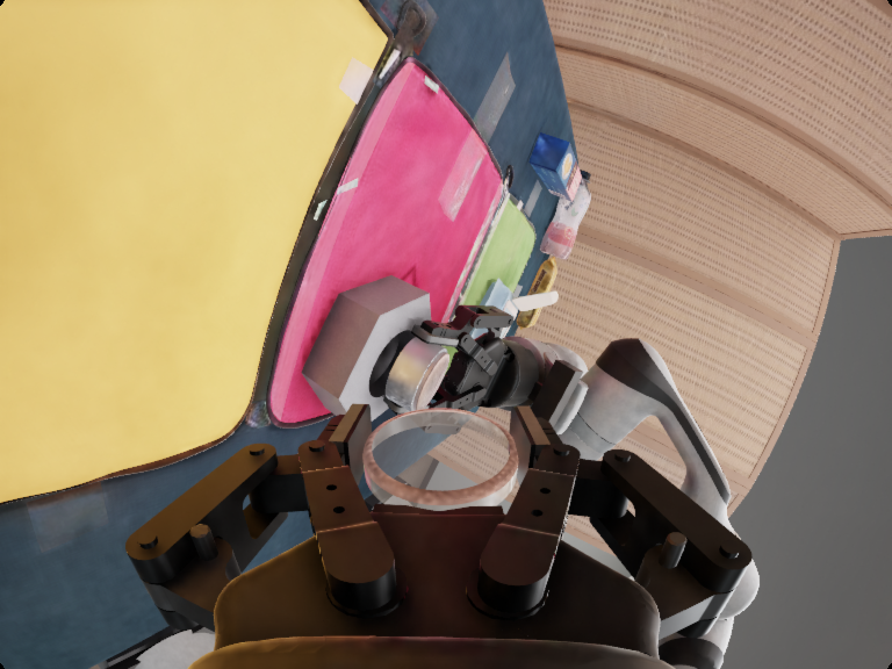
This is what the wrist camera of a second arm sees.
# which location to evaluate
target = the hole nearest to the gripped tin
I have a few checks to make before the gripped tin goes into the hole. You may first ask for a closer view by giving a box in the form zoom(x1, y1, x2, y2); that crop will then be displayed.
zoom(330, 300, 450, 420)
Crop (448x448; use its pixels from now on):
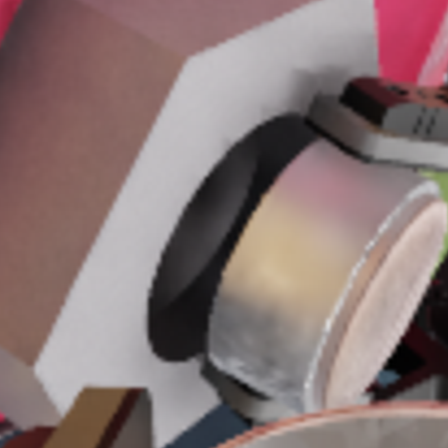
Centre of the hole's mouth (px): (237, 240)
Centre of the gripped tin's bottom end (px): (279, 251)
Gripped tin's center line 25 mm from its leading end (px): (377, 302)
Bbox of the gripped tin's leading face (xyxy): [205, 132, 347, 366]
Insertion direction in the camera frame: [-0.84, -0.44, 0.32]
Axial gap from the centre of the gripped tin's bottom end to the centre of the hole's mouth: 9.8 mm
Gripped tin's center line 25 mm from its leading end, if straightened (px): (373, 305)
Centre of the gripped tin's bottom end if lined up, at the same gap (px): (272, 260)
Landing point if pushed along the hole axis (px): (244, 231)
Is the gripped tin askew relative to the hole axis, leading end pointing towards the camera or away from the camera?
Towards
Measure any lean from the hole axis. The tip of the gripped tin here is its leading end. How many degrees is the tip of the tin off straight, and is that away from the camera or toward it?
4.5°, toward the camera
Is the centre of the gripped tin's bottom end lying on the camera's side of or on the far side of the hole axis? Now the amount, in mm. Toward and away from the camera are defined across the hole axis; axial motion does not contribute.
Hard to tell from this view: probably between 6.0 mm to the camera's side and 5.0 mm to the far side. I'd look again from closer, or from another side.
